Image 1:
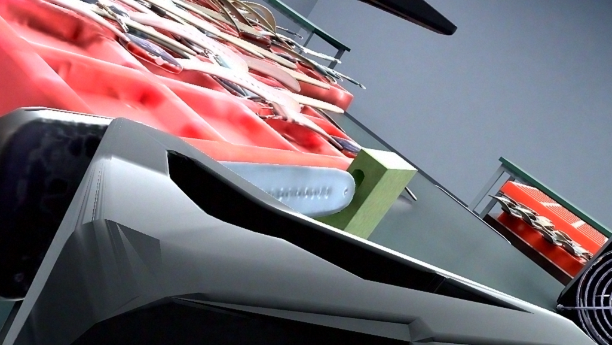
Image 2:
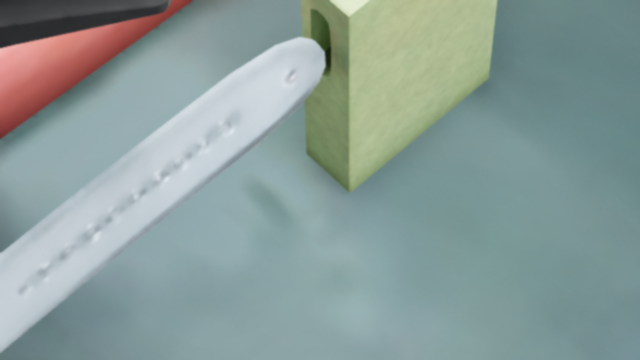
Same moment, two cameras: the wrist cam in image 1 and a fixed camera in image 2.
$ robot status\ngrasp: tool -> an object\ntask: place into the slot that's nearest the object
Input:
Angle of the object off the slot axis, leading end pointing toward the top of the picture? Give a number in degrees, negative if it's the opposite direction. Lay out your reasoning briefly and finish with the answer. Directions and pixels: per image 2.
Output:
Leading end at (321, 50)
50 mm back along its center line: (158, 176)
If it were straight, that would be at (159, 178)
The difference has a component of 1.7 px toward the top of the picture
At about 4.47 px/mm, that's 1.7 / 4.47 = 0.4 mm
Its rear end leans asin(0.4 / 50) = 0° that way
Answer: 0
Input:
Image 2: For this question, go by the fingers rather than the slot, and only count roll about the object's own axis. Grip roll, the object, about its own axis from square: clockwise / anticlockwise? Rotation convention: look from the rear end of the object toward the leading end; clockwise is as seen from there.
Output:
Anticlockwise
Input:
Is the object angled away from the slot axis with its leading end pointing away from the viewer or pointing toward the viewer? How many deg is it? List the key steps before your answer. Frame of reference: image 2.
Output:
Leading end at (321, 50)
50 mm back along its center line: (158, 176)
If it were straight, that would be at (159, 178)
The difference has a component of 0.7 px toward the viewer
At about 1.26 px/mm, that's 0.7 / 1.26 = 0.6 mm
Its rear end leans asin(0.6 / 50) = 1° that way, so its leading end points away from the viewer
Answer: 1 degree away
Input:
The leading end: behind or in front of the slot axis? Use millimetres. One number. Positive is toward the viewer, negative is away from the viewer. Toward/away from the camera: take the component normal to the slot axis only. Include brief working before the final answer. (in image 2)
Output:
Image 2: leading end at (321, 50), slot at (321, 44)
Image 1: leading end at (352, 191), slot at (347, 191)
Let g be the gap along the axis, d the offset away from image 2's camera, and s the offset downward in image 2
s ≈ 1.2 mm
In image 2 it looks 0.8 mm out along the axis: 0.92 g + 0.38 d = 0.8
In image 1 it looks -2.3 mm out along the axis: 0.38 g + 0.86 d - 0.35 s = -2.3
Solving: g = 2.2 mm, d = -3.1 mm
Answer: +3.1
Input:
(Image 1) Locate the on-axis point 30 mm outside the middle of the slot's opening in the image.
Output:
(320, 193)
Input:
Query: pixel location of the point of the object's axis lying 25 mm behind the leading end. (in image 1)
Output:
(330, 192)
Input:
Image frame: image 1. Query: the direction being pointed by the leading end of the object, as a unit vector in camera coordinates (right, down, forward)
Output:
[0.45, 0.02, 0.89]
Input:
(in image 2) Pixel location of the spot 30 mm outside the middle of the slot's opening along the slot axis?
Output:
(226, 118)
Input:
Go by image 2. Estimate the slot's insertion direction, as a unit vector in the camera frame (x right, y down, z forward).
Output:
[0.73, -0.59, 0.34]
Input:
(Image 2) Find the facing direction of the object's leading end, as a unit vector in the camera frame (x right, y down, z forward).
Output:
[0.73, -0.59, 0.35]
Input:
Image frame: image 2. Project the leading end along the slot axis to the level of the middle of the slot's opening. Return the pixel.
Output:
(328, 45)
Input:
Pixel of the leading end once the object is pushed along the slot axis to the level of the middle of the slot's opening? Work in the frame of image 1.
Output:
(353, 191)
